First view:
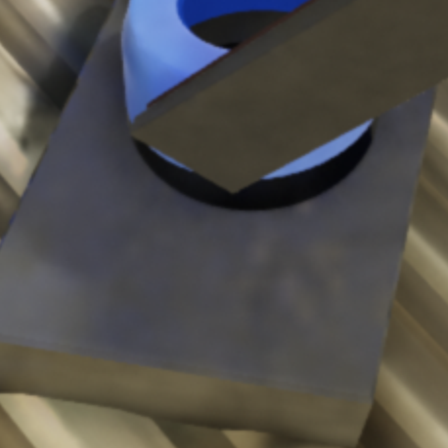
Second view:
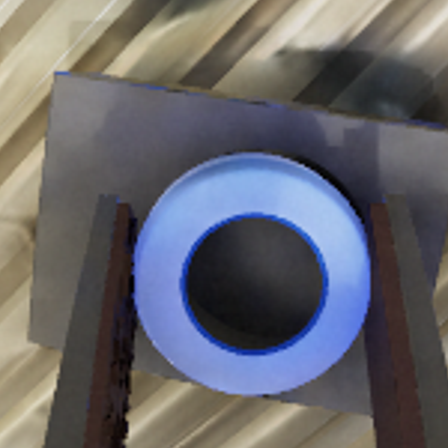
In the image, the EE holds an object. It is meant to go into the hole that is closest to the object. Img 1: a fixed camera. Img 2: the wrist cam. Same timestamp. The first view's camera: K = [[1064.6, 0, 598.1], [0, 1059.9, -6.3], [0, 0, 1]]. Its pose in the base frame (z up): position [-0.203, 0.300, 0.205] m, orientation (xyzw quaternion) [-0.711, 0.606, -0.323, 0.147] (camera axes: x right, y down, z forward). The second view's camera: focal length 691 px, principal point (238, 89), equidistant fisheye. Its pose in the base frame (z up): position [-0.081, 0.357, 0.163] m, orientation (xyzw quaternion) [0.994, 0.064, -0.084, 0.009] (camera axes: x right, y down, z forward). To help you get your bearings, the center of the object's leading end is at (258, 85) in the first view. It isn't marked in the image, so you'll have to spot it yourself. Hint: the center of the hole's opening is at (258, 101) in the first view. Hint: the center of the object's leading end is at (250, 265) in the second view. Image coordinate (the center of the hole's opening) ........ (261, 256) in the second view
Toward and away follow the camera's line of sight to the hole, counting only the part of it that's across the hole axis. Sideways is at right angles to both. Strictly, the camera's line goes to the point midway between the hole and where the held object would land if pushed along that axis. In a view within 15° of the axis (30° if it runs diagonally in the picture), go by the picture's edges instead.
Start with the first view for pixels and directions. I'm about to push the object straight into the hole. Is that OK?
Not yet. Swing the object's back end 4.7 deg to the right and 10.6 deg toward the viewer, pivoting on its leading end. Shift the object 1.1 mm away from the viewer. Then guide it straight in.
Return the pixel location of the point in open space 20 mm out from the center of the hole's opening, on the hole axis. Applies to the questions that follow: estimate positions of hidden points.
(262, 40)
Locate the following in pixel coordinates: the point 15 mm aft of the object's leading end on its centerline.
(255, 26)
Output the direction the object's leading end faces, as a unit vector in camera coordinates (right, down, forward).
[-0.18, 0.74, 0.65]
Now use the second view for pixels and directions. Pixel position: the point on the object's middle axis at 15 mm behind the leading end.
(253, 279)
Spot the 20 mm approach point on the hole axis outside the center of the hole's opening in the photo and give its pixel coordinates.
(246, 283)
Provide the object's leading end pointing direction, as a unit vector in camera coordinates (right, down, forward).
[-0.01, 0.09, 1.00]
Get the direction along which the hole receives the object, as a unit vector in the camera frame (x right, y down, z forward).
[0.17, -0.01, 0.99]
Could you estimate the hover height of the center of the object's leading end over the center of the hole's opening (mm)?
7.3
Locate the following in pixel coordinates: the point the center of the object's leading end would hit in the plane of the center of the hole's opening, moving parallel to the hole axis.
(256, 256)
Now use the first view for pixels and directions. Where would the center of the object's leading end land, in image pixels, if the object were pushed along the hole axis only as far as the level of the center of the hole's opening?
(256, 106)
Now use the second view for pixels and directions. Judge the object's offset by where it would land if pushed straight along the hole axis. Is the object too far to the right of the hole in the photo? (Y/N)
N
